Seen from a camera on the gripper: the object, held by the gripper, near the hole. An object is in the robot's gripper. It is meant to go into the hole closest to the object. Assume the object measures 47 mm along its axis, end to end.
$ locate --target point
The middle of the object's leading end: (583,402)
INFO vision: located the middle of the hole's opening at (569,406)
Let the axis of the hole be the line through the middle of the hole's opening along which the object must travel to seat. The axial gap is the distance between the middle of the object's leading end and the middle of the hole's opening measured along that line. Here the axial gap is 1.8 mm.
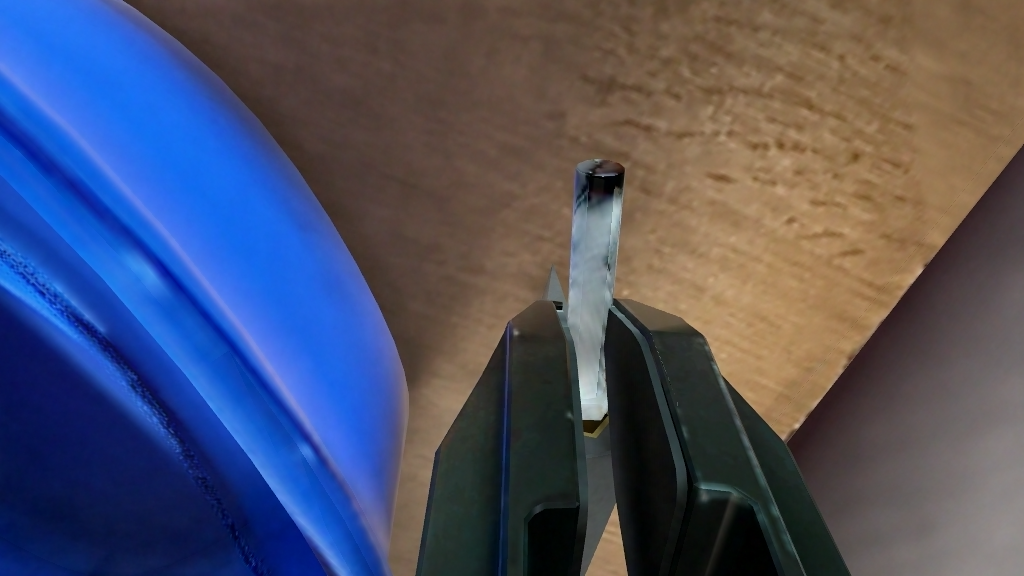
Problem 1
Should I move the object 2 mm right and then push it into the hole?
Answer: Not yet. That move goes the wrong way. Tilt the object's back end 12 degrees right and 11 degrees farther from the camera, pivoting on its leading end. Shift the object 2 mm left. Then slide it straight in.
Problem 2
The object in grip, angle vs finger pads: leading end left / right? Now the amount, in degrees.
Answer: Right, 1 degree
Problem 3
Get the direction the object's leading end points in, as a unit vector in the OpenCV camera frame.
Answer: [0.00, 0.86, 0.52]
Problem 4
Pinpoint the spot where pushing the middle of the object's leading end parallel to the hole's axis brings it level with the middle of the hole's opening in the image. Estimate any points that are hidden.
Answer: (580,410)
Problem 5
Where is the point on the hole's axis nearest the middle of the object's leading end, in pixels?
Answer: (572,399)
